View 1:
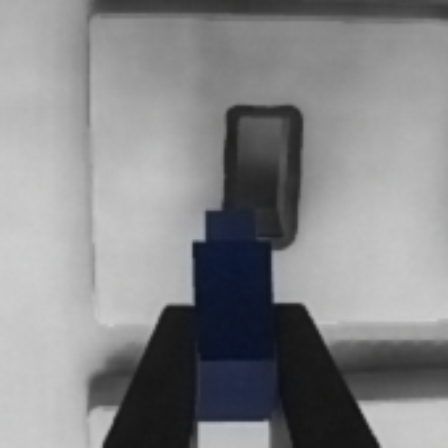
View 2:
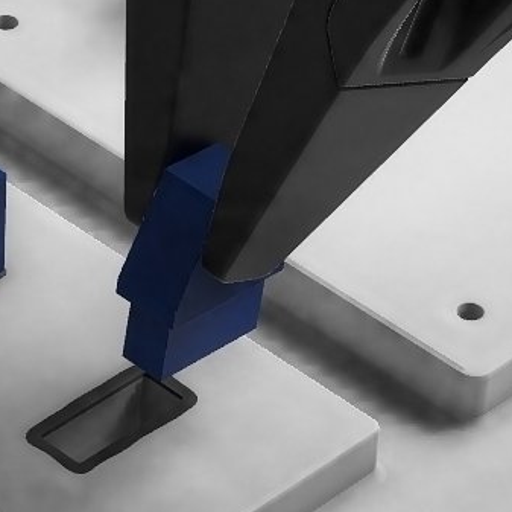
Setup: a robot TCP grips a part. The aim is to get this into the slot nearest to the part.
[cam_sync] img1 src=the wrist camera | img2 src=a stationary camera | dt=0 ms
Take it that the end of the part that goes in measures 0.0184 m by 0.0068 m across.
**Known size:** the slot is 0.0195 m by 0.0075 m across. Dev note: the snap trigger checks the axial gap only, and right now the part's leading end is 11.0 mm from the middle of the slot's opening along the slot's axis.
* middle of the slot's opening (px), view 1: (261, 179)
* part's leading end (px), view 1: (229, 266)
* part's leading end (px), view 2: (189, 341)
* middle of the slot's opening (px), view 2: (112, 417)
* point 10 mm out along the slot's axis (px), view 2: (115, 357)
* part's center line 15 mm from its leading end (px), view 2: (205, 247)
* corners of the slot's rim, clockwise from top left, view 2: (38, 436), (145, 370), (185, 398), (79, 464)
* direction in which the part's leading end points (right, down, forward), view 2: [-0.15, 0.78, 0.60]
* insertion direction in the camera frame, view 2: [-0.06, 0.77, 0.64]
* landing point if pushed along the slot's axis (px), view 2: (185, 407)
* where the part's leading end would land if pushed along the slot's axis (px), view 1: (225, 230)
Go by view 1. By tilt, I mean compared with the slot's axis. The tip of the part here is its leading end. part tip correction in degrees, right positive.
-2.9
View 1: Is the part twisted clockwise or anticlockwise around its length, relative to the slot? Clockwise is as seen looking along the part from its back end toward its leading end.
anticlockwise
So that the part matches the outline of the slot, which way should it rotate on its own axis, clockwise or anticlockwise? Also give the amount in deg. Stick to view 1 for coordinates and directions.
clockwise, 1.5°
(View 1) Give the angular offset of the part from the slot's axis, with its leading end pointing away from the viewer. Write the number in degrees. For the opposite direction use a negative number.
-4.4
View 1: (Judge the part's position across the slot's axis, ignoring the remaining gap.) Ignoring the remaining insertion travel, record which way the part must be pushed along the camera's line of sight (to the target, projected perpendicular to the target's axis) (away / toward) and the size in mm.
Toward, 7.3 mm
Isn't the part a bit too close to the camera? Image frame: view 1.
No
